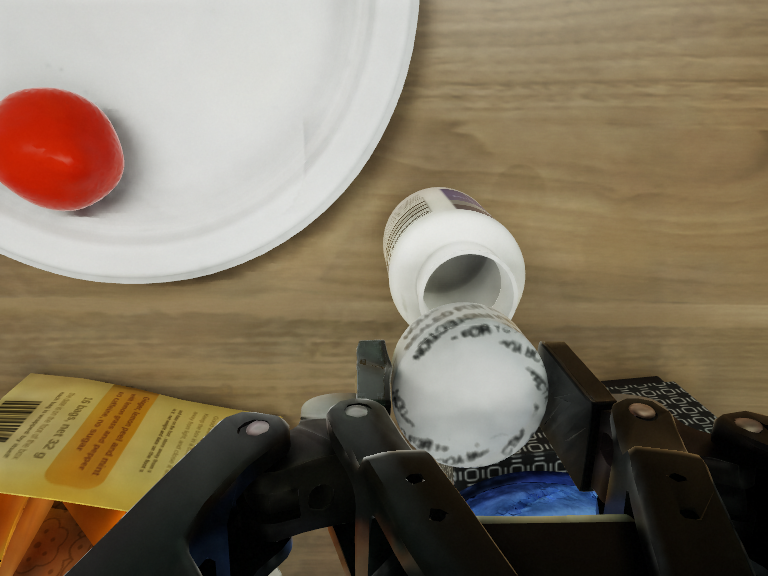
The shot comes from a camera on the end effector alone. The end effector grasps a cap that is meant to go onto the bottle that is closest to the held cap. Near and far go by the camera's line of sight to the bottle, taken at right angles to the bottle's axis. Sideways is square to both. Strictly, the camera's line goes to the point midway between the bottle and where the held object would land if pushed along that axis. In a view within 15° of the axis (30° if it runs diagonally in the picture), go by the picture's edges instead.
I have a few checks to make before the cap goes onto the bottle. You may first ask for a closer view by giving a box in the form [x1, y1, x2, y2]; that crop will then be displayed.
[350, 220, 610, 480]
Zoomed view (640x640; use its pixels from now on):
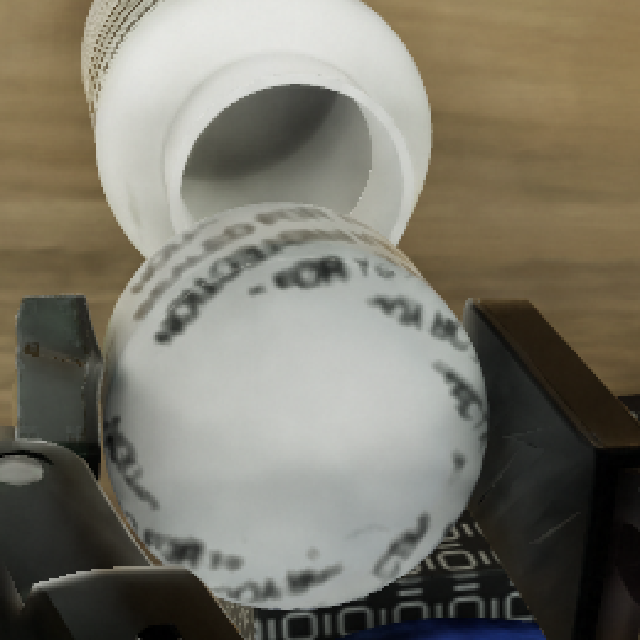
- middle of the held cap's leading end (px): (273, 367)
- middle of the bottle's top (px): (291, 193)
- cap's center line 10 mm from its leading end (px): (290, 406)
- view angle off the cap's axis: 25°
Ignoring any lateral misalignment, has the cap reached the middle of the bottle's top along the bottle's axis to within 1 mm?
no
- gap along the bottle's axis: 29.5 mm
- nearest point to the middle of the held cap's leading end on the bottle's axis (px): (338, 278)
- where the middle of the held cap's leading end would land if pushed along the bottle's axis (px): (236, 271)
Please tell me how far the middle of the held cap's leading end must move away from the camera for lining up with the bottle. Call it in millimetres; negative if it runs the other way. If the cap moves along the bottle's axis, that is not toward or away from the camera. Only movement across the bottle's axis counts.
-6.4
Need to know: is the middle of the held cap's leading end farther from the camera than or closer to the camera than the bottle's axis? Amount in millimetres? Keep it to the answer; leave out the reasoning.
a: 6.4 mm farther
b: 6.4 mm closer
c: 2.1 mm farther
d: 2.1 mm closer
a
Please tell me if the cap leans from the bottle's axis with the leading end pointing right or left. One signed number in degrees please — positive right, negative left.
-1
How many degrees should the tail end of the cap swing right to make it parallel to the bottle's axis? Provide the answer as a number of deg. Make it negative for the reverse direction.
-1
